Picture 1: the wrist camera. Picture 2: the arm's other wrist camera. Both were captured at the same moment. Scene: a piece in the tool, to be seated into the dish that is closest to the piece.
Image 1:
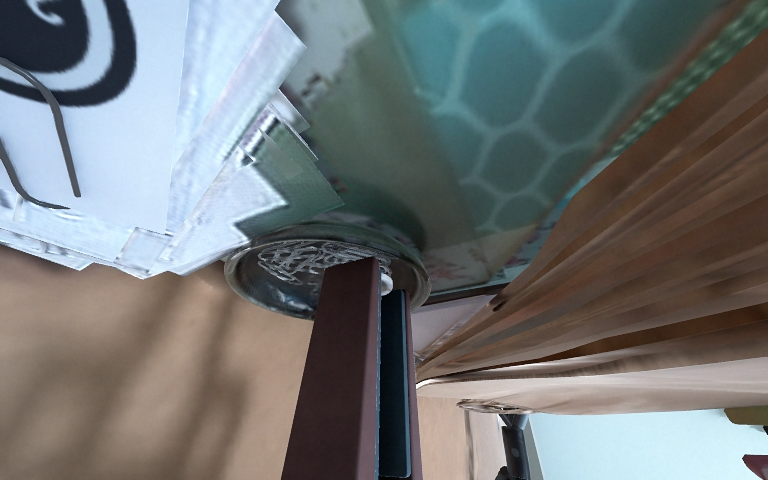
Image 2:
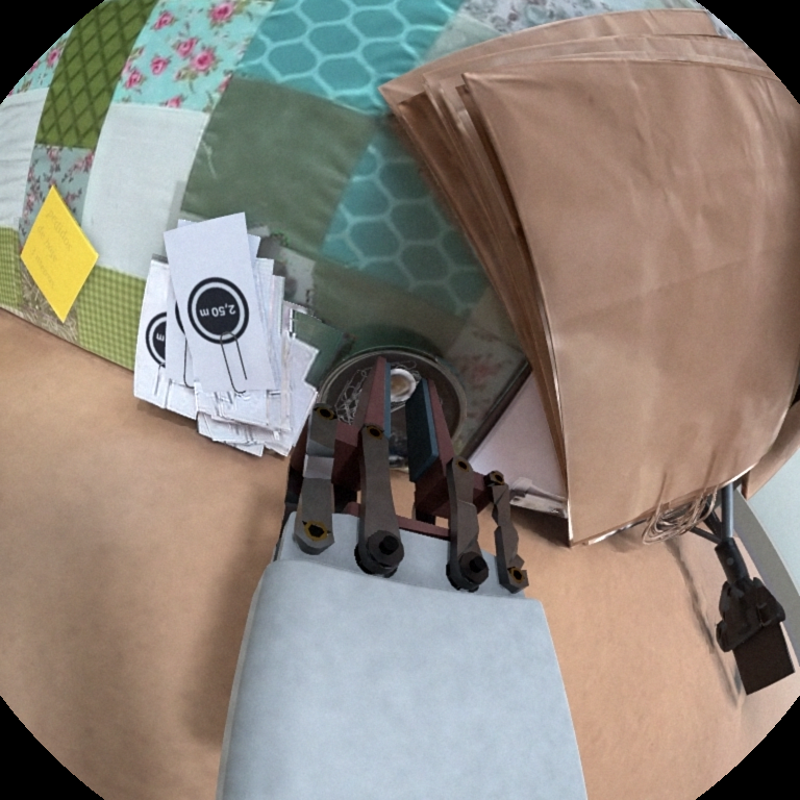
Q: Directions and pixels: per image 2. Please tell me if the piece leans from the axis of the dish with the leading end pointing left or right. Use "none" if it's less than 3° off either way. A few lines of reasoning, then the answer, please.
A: Leading end at (397, 384)
10 mm back along its center line: (397, 394)
If it were straight, that would be at (397, 395)
The difference has a component of 0.1 px left
At about 1.92 px/mm, that's 0.1 / 1.92 = 0.1 mm
Its rear end leans asin(0.1 / 10) = 1° that way, so its leading end points right
Final answer: none

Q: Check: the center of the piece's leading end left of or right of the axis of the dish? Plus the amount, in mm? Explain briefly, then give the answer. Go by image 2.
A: Leading end at (397, 384), dish at (391, 417)
Gap along the axis ≈ 3.2 mm
Pushed straight in, it lands at (397, 381)
Its miss has a component of 6.0 px right
Scale that way ≈ 1.74 px/mm
Offset = 6.0 / 1.74 = 3.4 mm
Final answer: Right, 3.4 mm

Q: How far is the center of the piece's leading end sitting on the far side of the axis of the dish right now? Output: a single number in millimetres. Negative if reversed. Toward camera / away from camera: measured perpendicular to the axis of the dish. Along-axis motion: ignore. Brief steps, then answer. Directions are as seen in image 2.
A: Image 2: leading end at (397, 384), dish at (391, 417)
Image 1: leading end at (368, 282), dish at (332, 293)
Let g be the gap along the axis, d the offset away from image 2's camera, and s the offset to the right in image 2
s ≈ 3.4 mm
In image 2 it looks -17.7 mm out along the axis: 0.62 g + 0.79 d - 0.01 s = -17.7
In image 1 it looks -5.4 mm out along the axis: 0.92 g + 0.36 d + 0.16 s = -5.4
Solving: g = 3.3 mm, d = -25.0 mm
Final answer: -25.0

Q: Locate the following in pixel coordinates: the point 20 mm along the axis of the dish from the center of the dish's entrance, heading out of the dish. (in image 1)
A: (326, 337)

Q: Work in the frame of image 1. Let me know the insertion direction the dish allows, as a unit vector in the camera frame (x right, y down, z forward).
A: [0.01, -0.82, 0.57]

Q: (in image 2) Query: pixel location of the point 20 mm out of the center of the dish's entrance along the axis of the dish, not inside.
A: (391, 439)

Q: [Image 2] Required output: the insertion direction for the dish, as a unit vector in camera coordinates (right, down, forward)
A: [-0.02, -0.58, 0.82]

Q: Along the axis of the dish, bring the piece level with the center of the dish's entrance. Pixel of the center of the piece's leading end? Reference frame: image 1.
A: (368, 275)

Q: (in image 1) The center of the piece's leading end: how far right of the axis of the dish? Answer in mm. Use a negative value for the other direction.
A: 14.9

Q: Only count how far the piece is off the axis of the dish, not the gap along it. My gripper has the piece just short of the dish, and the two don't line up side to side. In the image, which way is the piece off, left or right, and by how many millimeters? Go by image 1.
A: Right, 14.9 mm

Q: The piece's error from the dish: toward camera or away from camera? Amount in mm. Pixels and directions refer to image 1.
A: Toward camera, 20.4 mm.

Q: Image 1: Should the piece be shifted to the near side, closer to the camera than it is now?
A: No
